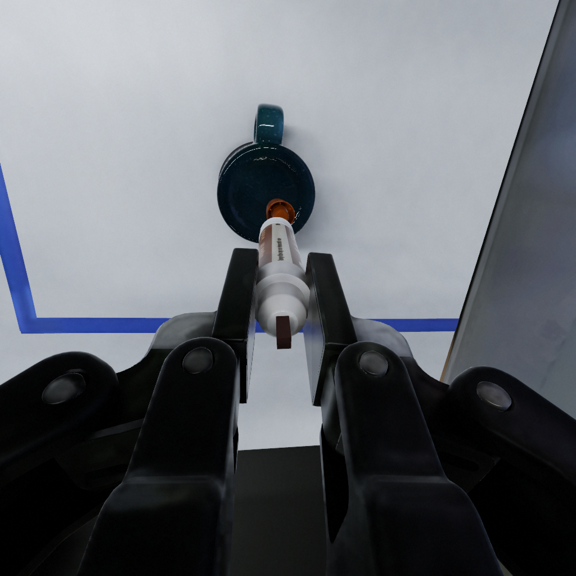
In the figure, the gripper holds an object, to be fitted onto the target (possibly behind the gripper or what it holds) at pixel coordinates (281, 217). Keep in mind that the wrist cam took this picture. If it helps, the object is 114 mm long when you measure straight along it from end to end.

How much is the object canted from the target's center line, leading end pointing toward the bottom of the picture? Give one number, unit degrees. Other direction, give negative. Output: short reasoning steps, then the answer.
Leading end at (276, 233)
50 mm back along its center line: (278, 259)
If it were straight, that would be at (290, 263)
The difference has a component of 4.3 px toward the top of the picture
At about 2.42 px/mm, that's 4.3 / 2.42 = 1.8 mm
Its rear end leans asin(1.8 / 50) = 2° that way, so its leading end points toward the bottom of the picture
Final answer: 2
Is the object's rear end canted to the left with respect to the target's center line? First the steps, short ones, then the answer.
Leading end at (276, 233)
50 mm back along its center line: (278, 259)
If it were straight, that would be at (290, 263)
The difference has a component of 11.9 px to the left
At about 2.53 px/mm, that's 11.9 / 2.53 = 4.7 mm
Its rear end leans asin(4.7 / 50) = 5° that way, so its leading end points to the right
Final answer: yes
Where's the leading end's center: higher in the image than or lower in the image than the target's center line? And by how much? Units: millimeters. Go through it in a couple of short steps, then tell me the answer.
Leading end at (276, 233), target at (281, 217)
Gap along the axis ≈ 26.8 mm
Pushed straight on, it lands at (271, 223)
Its miss has a component of 6.1 px toward the bottom of the picture
Scale that way ≈ 1.64 px/mm
Offset = 6.1 / 1.64 = 3.7 mm
Final answer: lower, 3.7 mm
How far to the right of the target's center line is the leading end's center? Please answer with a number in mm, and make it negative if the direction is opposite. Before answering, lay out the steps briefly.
Leading end at (276, 233), target at (281, 217)
Gap along the axis ≈ 26.8 mm
Pushed straight on, it lands at (271, 223)
Its miss has a component of 10.0 px to the left
Scale that way ≈ 1.62 px/mm
Offset = 10.0 / 1.62 = 6.2 mm
Final answer: -6.2
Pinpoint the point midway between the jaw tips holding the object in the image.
(280, 279)
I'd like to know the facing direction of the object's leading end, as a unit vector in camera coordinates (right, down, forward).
[-0.05, -0.36, 0.93]
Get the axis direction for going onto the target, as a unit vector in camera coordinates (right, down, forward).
[-0.14, -0.39, 0.91]
